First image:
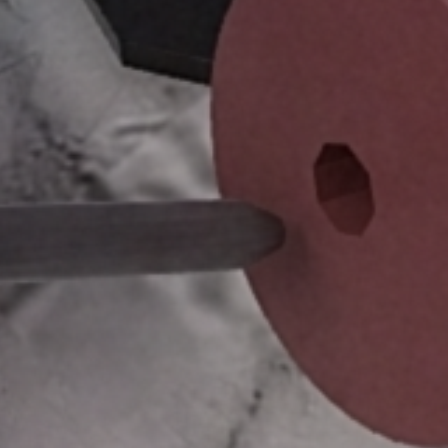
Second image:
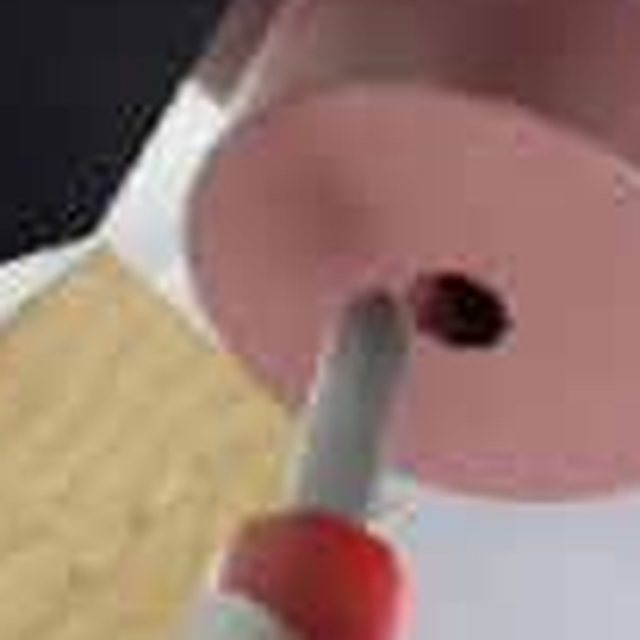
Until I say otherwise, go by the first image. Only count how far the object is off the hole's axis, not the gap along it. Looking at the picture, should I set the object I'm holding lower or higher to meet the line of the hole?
higher
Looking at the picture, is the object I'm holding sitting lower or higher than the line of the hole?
lower
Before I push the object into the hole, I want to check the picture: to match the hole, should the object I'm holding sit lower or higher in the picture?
higher
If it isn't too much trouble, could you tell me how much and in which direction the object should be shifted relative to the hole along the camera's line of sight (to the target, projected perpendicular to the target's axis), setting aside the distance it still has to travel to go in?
6.8 mm toward the camera
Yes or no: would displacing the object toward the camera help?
Yes
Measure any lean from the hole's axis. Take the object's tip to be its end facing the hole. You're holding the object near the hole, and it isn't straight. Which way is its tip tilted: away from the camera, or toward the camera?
toward
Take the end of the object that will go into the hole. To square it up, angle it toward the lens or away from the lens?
Away from the lens
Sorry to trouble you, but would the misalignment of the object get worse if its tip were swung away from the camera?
No
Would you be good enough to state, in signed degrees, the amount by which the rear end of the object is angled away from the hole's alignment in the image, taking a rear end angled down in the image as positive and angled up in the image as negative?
-13°
